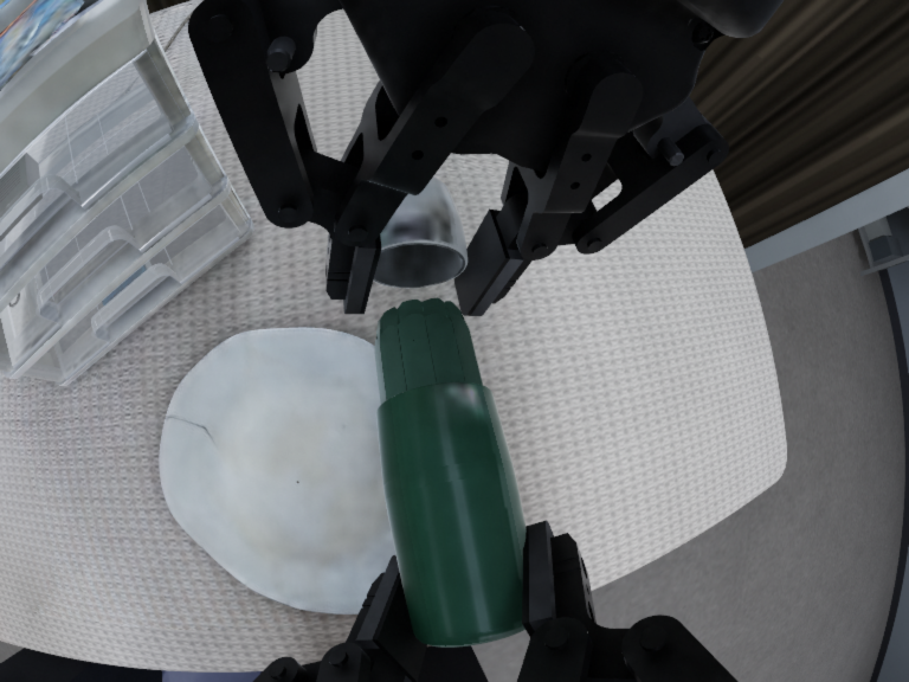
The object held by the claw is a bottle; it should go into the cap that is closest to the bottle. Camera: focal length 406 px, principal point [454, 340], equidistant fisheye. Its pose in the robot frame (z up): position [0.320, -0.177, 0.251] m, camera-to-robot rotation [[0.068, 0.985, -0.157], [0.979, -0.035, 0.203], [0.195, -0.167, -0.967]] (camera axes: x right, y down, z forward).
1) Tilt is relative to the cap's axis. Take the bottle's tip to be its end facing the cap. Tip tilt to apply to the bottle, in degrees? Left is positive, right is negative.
-4.8°
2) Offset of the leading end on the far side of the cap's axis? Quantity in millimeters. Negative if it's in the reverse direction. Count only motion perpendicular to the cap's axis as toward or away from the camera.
+0.1
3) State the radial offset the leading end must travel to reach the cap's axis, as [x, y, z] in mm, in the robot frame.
[0.0, -0.3, 0.1]
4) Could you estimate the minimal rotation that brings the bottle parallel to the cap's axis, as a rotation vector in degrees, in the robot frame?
[0, 14, -3]
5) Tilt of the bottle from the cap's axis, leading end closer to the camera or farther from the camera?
farther
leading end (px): [419, 321]
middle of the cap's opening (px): [415, 267]
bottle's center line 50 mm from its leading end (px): [445, 464]
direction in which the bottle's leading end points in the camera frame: [-0.19, -0.86, 0.47]
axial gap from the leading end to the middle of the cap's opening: 21.0 mm
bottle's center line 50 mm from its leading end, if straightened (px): [431, 468]
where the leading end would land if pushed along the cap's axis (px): [415, 267]
